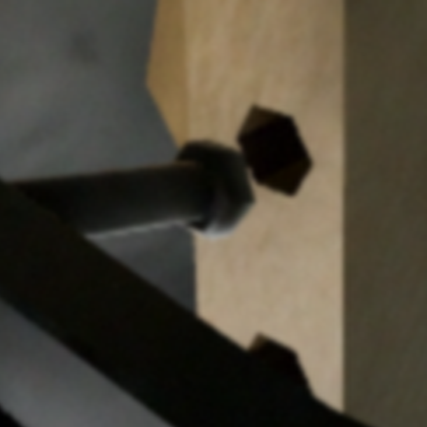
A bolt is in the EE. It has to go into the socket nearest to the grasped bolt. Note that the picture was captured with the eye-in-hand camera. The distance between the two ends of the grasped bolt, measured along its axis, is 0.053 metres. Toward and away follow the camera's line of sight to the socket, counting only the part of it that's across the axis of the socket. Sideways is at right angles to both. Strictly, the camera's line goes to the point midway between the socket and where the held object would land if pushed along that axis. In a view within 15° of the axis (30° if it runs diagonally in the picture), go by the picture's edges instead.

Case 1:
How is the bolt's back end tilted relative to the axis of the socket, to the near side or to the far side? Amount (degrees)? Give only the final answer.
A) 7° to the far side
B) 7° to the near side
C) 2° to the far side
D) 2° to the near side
B

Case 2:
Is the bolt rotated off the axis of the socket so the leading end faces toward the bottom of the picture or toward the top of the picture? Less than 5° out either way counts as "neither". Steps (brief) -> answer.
Leading end at (224, 186)
10 mm back along its center line: (146, 196)
If it were straight, that would be at (148, 224)
The difference has a component of 26.0 px toward the top of the picture
At about 11.41 px/mm, that's 26.0 / 11.41 = 2.3 mm
Its back end leans asin(2.3 / 10) = 13° that way, so its leading end points toward the bottom of the picture
=> down

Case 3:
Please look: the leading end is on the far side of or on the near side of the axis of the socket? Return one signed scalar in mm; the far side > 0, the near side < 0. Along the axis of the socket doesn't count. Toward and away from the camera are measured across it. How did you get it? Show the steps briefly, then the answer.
Leading end at (224, 186), socket at (273, 150)
Gap along the axis ≈ 11.5 mm
Pushed straight in, it lands at (299, 147)
Its miss has a component of 25.1 px to the near side
Scale that way ≈ 6.79 px/mm
Offset = 25.1 / 6.79 = 3.7 mm
=> -3.7
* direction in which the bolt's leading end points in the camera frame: [0.74, 0.02, 0.68]
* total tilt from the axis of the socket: 15°
